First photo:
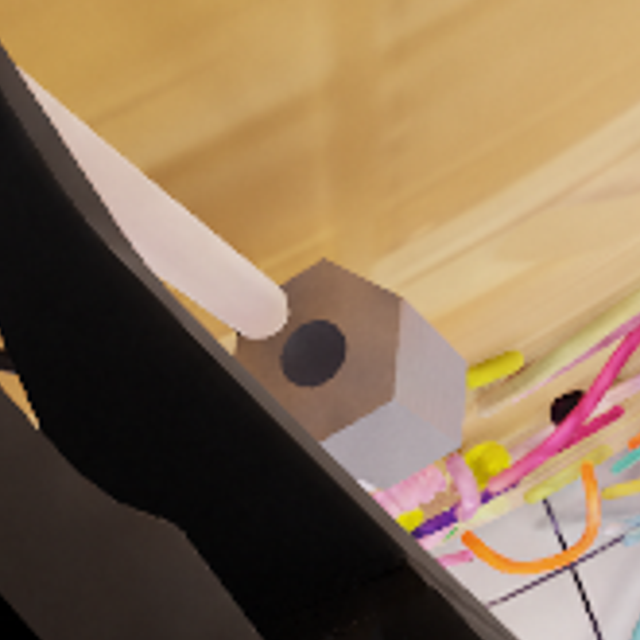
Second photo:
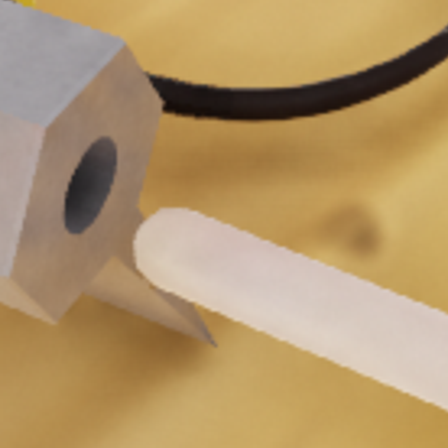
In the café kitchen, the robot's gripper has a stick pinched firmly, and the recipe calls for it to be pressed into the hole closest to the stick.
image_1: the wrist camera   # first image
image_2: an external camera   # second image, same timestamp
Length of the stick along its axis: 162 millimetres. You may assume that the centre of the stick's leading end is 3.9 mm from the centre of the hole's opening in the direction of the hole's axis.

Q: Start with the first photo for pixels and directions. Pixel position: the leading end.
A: (270, 318)
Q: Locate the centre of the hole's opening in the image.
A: (313, 353)
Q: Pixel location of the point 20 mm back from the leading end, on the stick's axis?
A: (204, 266)
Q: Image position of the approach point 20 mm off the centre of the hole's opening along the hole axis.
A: (255, 313)
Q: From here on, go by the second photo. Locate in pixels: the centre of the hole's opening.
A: (90, 186)
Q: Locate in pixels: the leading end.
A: (141, 234)
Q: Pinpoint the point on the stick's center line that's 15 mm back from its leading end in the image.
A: (284, 295)
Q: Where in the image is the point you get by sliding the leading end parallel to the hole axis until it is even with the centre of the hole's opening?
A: (105, 220)
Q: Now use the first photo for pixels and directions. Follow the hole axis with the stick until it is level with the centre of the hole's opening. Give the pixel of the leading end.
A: (280, 325)
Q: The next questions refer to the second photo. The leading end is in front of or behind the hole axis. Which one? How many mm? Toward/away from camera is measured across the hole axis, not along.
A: 6.2 mm behind
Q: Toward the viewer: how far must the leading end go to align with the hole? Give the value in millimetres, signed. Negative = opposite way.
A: 6.2
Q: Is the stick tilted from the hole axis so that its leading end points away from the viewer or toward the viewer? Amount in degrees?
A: 2 degrees toward
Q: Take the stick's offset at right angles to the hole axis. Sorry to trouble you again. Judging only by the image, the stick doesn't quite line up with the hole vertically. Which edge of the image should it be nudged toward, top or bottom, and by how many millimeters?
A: Top, 2.5 mm
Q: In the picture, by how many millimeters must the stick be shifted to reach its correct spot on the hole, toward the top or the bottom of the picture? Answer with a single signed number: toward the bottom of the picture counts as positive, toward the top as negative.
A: -2.5 mm
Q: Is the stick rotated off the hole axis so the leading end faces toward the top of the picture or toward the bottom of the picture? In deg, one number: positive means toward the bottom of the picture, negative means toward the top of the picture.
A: -2
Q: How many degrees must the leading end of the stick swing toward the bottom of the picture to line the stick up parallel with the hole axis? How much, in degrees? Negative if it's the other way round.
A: 2
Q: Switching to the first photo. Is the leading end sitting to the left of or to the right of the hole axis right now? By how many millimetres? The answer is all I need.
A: 3.6 mm left
